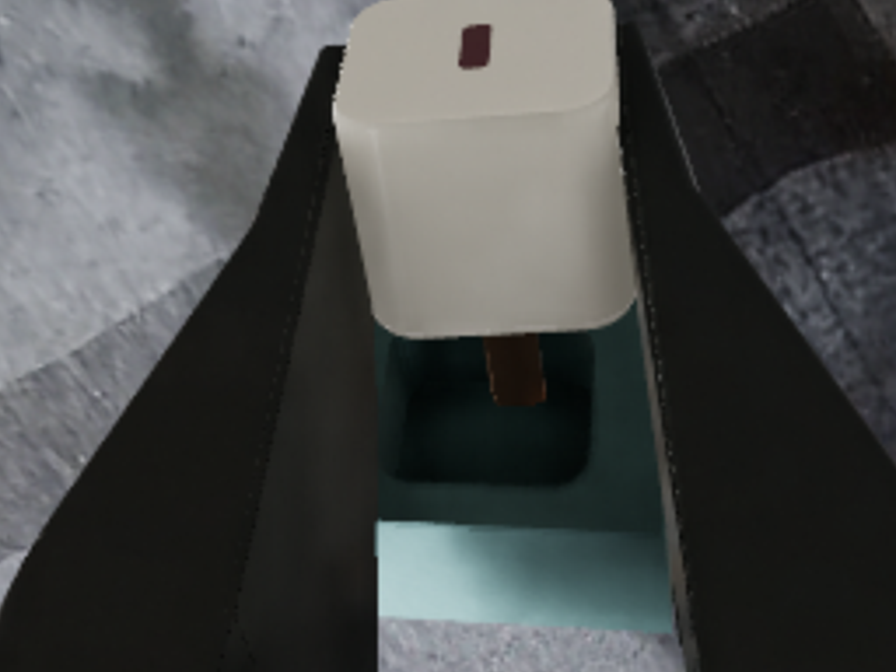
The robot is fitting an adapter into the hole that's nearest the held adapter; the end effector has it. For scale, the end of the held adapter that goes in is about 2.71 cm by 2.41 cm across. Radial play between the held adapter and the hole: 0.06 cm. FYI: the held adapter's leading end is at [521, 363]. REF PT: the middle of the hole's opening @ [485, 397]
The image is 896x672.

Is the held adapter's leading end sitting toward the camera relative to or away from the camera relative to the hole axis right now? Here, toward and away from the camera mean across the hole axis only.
Toward
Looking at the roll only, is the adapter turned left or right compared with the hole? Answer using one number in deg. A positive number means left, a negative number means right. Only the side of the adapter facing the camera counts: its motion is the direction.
-4
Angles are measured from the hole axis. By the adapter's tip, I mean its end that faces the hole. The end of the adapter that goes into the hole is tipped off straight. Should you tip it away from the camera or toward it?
away
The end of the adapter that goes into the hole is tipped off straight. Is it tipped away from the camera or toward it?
toward
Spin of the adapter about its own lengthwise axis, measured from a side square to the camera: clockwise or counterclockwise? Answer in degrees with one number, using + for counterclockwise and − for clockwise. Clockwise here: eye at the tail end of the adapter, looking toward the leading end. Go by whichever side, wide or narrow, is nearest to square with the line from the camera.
-7
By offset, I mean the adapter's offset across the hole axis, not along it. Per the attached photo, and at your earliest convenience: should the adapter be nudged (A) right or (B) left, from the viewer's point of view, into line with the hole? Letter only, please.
B
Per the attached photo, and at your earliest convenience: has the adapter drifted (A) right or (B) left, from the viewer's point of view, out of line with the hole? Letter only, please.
A
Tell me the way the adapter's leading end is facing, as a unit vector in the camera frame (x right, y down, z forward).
[0.14, 0.85, 0.51]
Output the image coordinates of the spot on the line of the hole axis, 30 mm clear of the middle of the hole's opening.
[457, 262]
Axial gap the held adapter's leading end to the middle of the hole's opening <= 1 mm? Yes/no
No
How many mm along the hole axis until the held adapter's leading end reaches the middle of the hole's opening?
20.3 mm
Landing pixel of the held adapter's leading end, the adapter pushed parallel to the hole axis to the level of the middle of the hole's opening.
[536, 450]
